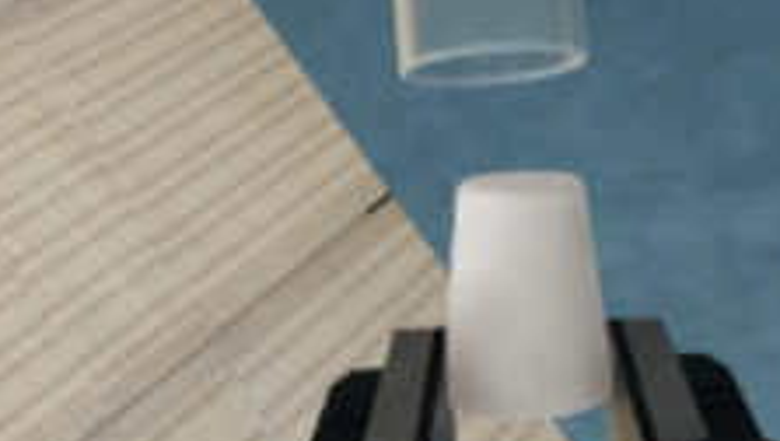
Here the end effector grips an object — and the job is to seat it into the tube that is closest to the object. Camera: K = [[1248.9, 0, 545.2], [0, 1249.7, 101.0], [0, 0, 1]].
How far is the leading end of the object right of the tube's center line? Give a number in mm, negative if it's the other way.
+1.9
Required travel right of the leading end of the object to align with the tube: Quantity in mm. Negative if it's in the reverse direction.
-1.9
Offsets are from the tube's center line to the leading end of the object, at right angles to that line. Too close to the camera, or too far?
Too far.
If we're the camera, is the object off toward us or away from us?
away from us
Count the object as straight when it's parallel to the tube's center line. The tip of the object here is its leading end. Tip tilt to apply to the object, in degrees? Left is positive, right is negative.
+3°
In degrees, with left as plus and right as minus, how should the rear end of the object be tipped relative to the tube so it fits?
-3°
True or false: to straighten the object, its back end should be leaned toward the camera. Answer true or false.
true
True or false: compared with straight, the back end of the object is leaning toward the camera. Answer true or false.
false
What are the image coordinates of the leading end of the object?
[520, 179]
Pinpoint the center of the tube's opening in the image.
[494, 69]
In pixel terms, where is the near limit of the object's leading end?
[521, 189]
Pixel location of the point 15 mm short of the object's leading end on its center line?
[525, 303]
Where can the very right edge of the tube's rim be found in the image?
[578, 62]
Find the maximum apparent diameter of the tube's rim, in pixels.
168
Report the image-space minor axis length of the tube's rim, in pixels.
29
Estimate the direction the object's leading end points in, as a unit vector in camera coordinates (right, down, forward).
[-0.03, -1.00, -0.08]
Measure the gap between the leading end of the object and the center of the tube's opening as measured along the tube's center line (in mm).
11.4
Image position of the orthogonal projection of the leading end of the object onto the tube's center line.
[503, 171]
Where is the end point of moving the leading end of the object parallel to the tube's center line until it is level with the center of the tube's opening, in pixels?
[512, 86]
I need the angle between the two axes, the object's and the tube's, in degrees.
14
